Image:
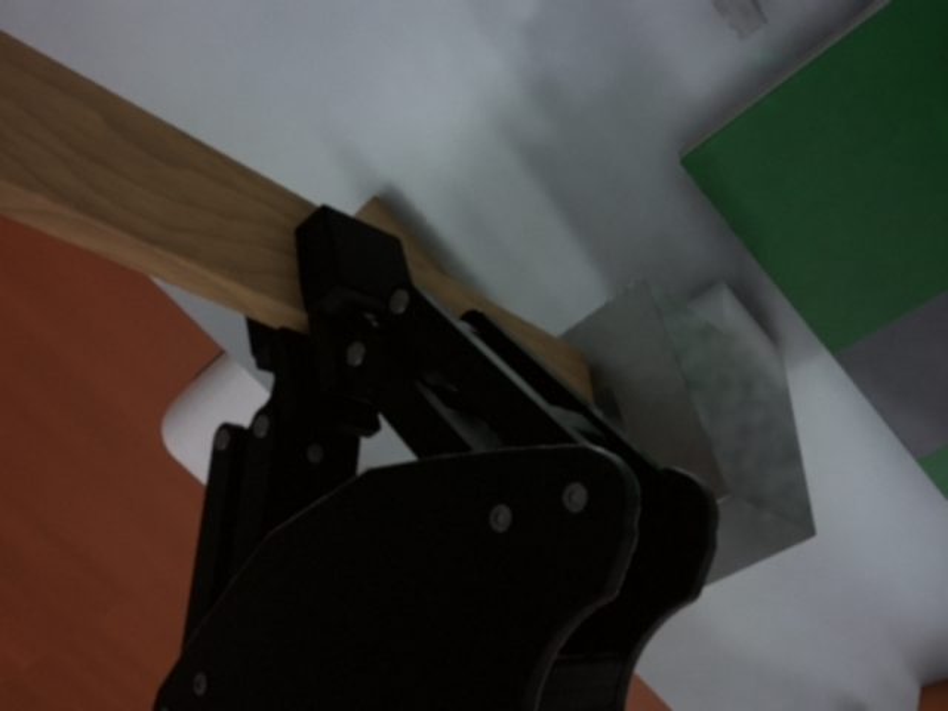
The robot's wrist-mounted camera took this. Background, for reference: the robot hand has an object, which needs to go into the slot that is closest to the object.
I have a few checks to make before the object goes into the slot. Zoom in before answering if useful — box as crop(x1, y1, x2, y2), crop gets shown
crop(470, 280, 740, 550)
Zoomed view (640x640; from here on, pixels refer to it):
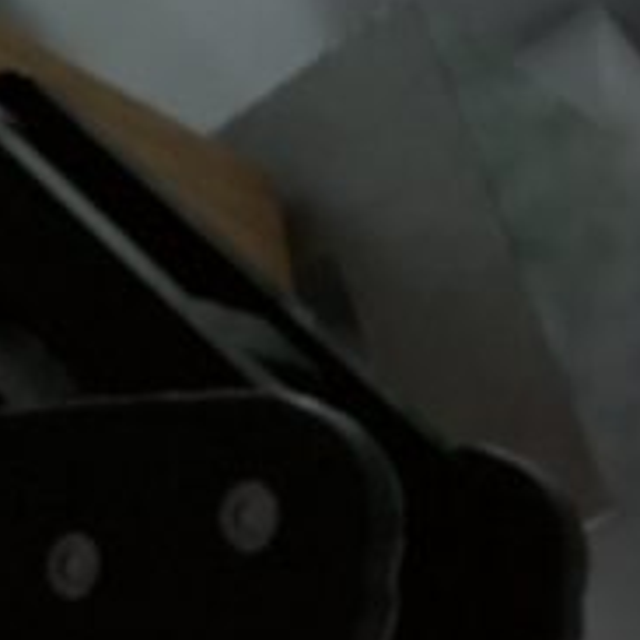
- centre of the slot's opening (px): (337, 378)
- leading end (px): (265, 291)
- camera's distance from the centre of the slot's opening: 19.4 cm
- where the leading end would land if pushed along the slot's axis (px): (272, 294)
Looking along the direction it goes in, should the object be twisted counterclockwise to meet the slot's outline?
Yes.
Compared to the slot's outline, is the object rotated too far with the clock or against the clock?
with
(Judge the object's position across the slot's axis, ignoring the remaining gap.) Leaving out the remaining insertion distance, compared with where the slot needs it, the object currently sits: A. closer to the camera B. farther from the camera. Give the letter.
B
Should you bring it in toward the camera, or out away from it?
In toward the camera
